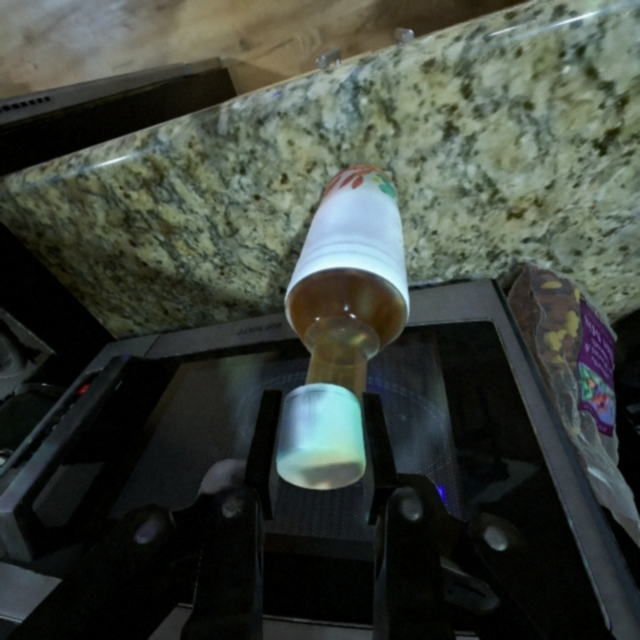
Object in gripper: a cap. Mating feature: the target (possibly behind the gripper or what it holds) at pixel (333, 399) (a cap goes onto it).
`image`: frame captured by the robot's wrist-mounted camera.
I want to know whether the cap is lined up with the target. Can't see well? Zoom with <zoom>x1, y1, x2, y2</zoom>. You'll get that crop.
<zoom>240, 350, 380, 490</zoom>
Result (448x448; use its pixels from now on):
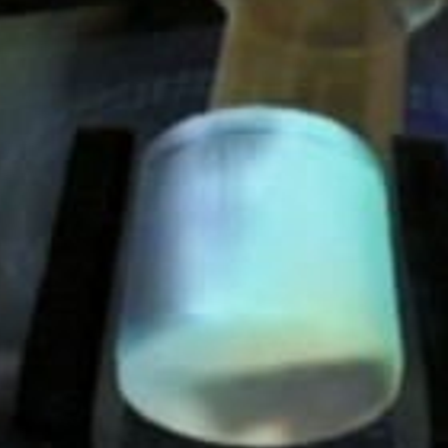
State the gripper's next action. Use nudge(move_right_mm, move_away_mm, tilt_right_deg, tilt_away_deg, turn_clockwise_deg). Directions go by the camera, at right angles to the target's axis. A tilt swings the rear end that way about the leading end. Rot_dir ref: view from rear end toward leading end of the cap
nudge(4.2, 0.4, -7, 4, 0)
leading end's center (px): [260, 186]
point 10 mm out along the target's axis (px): [289, 231]
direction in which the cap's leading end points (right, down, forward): [0.02, -0.64, 0.77]
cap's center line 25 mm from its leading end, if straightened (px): [227, 400]
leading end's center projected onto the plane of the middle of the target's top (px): [265, 151]
